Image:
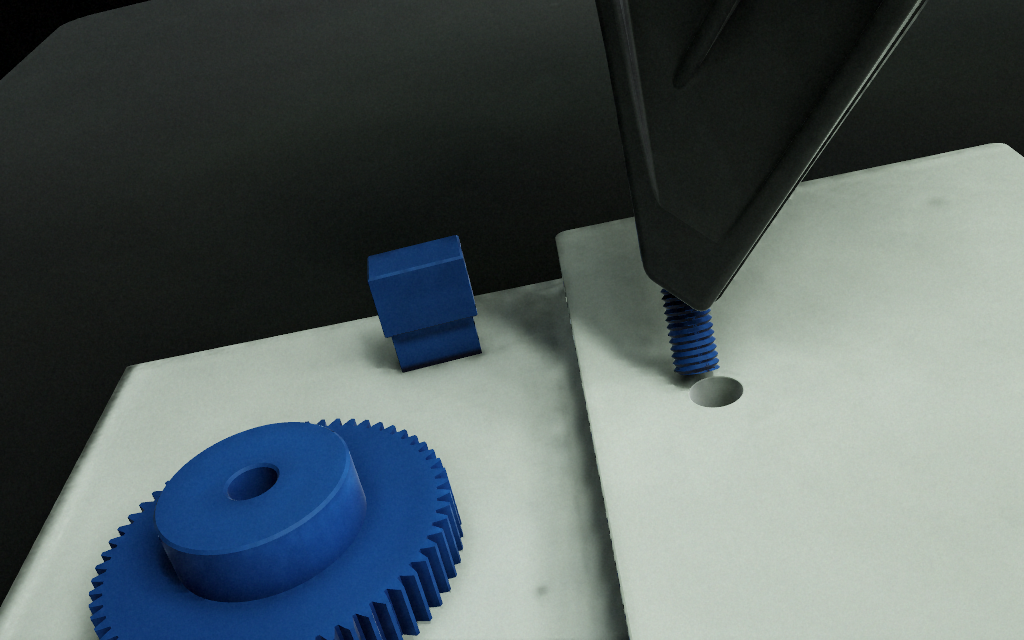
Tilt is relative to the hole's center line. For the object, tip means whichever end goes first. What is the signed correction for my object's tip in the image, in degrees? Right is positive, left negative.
-2°
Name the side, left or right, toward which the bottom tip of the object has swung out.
right
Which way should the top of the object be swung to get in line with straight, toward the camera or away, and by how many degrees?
Toward the camera, 24°
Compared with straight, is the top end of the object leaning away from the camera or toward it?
Away
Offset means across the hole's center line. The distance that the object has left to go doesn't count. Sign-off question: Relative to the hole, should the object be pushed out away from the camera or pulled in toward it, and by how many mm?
In toward the camera, 3.7 mm
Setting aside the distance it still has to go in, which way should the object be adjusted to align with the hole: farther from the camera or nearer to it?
Nearer
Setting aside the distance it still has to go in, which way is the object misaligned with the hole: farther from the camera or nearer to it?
Farther
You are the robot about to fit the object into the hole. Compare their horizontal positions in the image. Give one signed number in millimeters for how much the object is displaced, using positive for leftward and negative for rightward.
+2.7 mm
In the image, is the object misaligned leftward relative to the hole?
Yes
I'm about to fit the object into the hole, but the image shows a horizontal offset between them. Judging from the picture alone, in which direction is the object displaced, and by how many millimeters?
Left, 2.7 mm.
